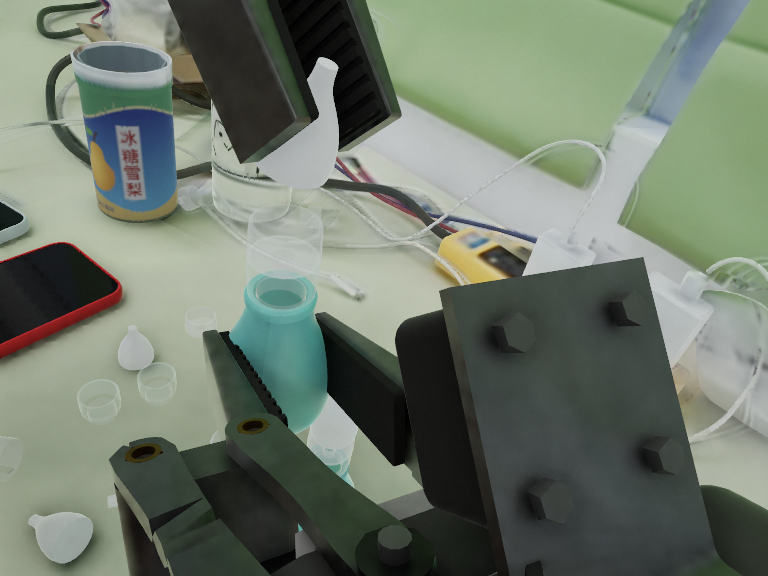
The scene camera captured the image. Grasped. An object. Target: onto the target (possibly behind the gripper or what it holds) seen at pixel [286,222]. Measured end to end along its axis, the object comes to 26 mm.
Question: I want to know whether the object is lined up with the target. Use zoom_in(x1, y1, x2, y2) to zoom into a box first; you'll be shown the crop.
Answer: zoom_in(140, 10, 470, 340)
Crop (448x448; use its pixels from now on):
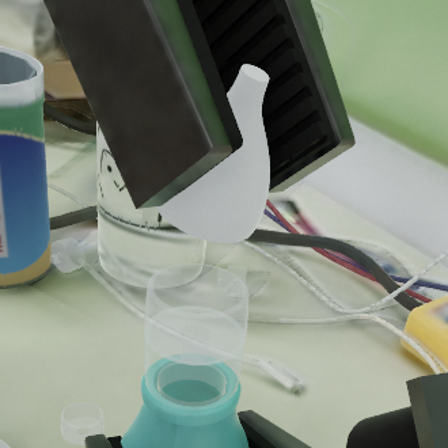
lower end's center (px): (204, 206)
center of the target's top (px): (198, 287)
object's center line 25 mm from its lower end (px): (253, 79)
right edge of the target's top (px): (249, 293)
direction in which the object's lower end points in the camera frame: [-0.41, 0.64, 0.65]
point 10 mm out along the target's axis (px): (202, 241)
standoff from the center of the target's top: 16.9 mm
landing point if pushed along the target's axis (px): (197, 286)
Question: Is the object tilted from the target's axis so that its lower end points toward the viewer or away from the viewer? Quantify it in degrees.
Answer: away, 8°
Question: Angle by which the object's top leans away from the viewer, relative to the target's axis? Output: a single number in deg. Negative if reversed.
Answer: -8
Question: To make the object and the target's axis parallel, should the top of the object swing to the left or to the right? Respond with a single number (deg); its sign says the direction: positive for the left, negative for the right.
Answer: 13
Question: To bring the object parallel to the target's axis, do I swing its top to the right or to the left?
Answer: left
